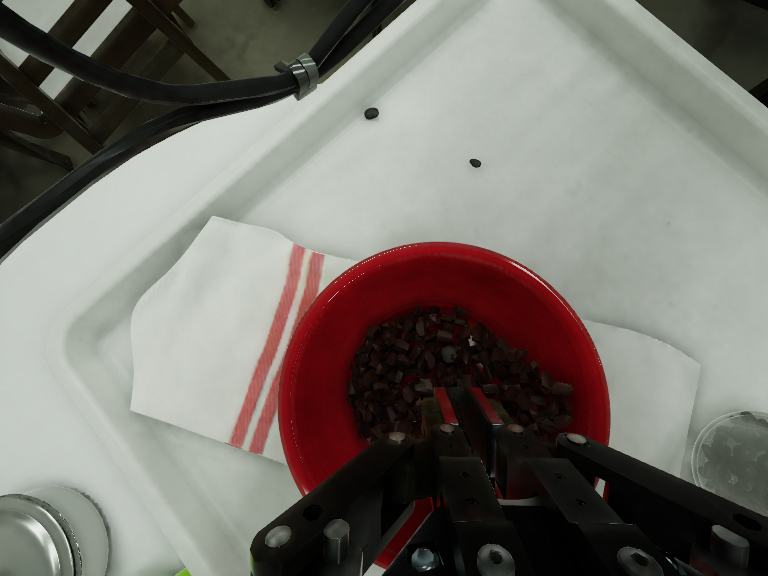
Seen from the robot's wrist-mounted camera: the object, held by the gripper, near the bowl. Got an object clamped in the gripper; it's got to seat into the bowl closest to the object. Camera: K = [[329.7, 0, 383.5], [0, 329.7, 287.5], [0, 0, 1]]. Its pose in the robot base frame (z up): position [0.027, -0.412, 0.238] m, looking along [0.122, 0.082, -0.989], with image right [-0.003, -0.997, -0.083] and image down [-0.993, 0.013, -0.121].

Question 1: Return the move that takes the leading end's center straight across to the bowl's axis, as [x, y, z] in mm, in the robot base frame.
[-5.4, 8.0, 0.0]
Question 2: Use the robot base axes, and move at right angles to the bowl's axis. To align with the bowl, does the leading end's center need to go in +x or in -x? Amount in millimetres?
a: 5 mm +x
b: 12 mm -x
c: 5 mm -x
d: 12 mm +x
c
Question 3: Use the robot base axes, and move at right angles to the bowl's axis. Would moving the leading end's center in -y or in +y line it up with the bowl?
+y
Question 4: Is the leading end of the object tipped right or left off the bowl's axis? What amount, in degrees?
Unclear from this view: somewhere between 26° left and 2° right. A closer look or another angle would help.
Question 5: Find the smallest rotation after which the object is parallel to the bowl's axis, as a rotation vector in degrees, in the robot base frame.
[-3, -9, 0]
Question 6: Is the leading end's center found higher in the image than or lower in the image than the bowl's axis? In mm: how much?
Higher, 5 mm
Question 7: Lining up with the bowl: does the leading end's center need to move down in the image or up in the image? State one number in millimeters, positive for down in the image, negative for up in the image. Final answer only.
5
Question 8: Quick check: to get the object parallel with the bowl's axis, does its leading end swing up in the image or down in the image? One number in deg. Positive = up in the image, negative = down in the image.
9
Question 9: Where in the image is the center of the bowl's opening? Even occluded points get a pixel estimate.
(438, 406)
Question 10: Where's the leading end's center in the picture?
(455, 395)
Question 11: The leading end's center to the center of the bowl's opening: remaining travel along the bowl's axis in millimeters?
Unclear from nearly end-on: roughly 0 to 4 mm. A look from the side would settle it.
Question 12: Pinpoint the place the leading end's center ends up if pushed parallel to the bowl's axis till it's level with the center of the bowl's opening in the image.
(454, 394)
